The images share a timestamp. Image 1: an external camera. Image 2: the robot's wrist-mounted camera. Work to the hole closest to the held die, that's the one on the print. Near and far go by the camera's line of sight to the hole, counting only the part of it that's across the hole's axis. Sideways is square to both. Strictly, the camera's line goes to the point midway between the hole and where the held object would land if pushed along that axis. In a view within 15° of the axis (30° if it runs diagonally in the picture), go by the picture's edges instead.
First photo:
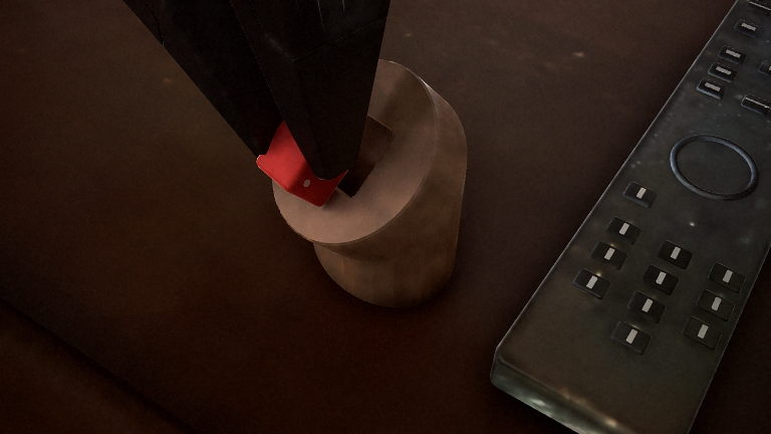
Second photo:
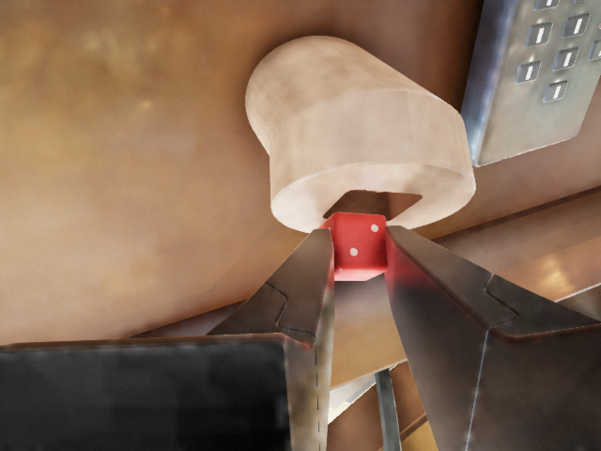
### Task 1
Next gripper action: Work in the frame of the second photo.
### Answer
Shift the held die 5 mm right and 6 mm towards the camera. Then guide it straight in.

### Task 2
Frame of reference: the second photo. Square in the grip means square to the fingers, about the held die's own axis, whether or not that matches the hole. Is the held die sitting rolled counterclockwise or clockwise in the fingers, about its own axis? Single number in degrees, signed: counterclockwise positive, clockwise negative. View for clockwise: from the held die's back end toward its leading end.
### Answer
-20
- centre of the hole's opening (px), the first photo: [348, 149]
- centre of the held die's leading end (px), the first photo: [322, 171]
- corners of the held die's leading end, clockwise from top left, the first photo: [322, 134], [357, 161], [322, 210], [289, 181]
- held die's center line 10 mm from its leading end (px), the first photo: [297, 157]
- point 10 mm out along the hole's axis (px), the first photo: [323, 133]
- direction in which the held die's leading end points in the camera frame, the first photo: [0.52, 0.28, 0.81]
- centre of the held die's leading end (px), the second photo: [349, 220]
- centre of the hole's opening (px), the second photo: [370, 207]
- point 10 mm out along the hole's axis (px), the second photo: [374, 248]
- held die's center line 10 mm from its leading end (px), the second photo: [352, 259]
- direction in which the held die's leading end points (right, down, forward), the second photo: [-0.05, -0.95, 0.31]
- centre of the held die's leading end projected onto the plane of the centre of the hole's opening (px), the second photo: [349, 218]
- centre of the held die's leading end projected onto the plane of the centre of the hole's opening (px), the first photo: [324, 172]
